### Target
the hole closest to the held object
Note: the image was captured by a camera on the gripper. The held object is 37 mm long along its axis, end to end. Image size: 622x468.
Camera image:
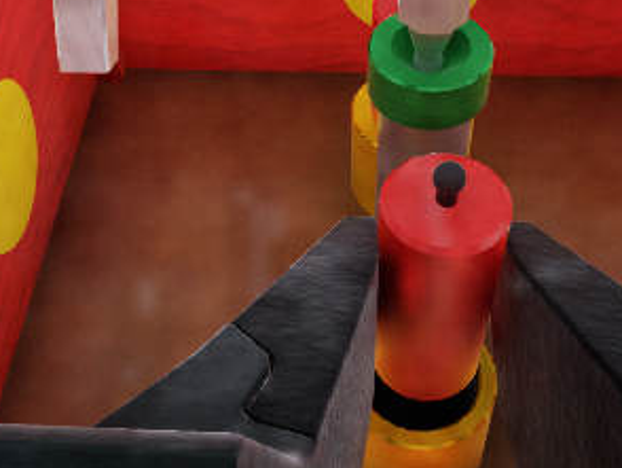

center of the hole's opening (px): [419, 374]
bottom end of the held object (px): [424, 353]
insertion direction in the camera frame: [0.02, 0.68, 0.73]
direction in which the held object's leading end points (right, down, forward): [0.01, 0.68, 0.74]
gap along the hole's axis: 0.9 mm
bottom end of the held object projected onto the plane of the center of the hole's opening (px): [423, 357]

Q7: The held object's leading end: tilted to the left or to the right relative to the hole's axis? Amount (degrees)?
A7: left, 1°

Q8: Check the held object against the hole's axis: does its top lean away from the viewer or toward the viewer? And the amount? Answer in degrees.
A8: 0°

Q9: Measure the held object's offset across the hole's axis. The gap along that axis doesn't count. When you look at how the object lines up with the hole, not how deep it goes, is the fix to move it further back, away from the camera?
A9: No

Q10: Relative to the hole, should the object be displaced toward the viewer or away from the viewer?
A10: Toward the viewer
